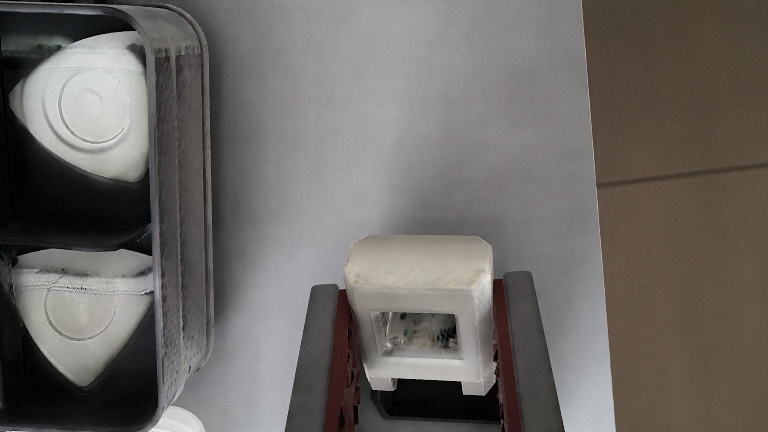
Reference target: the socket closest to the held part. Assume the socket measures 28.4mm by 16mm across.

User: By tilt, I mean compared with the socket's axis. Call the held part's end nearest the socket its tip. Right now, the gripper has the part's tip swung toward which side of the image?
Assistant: Right
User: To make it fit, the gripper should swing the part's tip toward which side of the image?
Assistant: Left
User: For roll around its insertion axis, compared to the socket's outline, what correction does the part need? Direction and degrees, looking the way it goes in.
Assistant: Counterclockwise 6°
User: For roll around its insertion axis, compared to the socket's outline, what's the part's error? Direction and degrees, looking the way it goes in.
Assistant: Clockwise 6°
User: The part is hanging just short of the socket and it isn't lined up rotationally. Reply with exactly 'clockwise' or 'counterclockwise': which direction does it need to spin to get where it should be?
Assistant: counterclockwise
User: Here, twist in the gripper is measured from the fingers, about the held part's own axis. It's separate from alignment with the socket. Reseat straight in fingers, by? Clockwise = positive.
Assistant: -7°
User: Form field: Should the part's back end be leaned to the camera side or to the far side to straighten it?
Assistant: The back end should be leaned 2° to the camera side.
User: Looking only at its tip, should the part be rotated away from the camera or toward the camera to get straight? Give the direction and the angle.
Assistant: Away from the camera, 2°
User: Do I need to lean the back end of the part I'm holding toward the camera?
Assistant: Yes.
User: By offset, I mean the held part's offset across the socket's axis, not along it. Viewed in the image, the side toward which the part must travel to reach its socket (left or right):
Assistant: Right
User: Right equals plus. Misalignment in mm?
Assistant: -2.8 mm
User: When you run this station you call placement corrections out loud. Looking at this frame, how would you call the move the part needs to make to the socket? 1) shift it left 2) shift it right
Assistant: 2
